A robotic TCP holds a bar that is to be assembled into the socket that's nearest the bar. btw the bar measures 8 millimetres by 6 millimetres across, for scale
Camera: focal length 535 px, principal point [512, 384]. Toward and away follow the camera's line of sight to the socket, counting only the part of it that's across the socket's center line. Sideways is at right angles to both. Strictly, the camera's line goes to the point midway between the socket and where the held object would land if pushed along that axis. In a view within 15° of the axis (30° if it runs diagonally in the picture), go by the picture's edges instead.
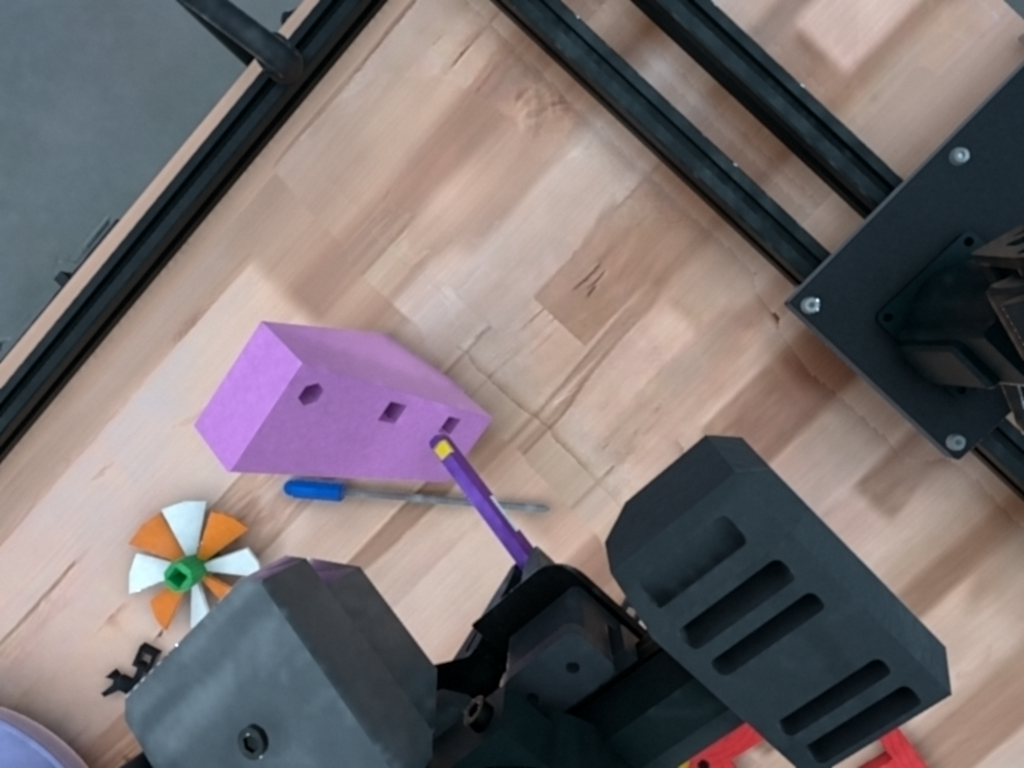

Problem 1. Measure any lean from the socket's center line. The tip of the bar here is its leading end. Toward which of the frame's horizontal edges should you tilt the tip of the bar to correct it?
Toward the bottom edge
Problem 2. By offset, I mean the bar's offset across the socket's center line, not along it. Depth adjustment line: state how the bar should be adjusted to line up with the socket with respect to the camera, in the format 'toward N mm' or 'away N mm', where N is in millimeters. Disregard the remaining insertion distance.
away 4 mm
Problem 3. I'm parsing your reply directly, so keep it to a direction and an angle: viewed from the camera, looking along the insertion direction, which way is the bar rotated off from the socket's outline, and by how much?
counterclockwise 9°
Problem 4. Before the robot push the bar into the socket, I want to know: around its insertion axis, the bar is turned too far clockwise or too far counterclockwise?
Too far counterclockwise
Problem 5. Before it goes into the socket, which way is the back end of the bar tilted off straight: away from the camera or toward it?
The back end is tilted 10° away from the camera.
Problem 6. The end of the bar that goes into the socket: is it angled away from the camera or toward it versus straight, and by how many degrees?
Toward the camera, 10°
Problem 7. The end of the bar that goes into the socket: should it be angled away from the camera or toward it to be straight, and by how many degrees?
Away from the camera, 10°
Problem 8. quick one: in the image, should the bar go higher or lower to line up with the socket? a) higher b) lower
b
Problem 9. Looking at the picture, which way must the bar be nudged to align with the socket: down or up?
Down
